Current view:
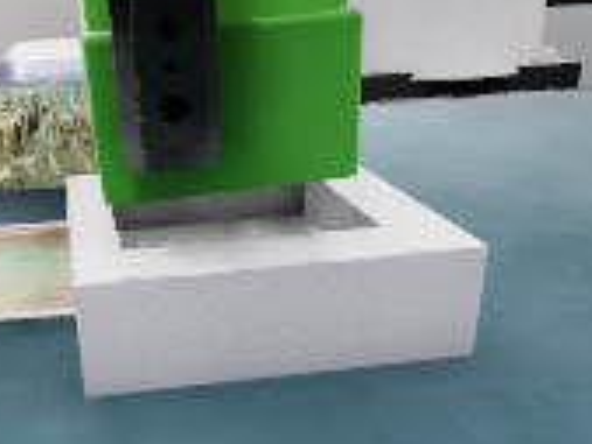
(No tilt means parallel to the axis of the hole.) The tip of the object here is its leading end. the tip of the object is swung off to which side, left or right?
right
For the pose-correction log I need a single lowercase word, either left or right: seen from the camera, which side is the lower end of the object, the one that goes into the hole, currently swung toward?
right
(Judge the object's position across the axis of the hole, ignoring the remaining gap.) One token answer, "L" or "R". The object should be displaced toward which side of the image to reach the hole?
R
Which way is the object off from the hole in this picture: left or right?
left
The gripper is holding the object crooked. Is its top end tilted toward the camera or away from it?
toward
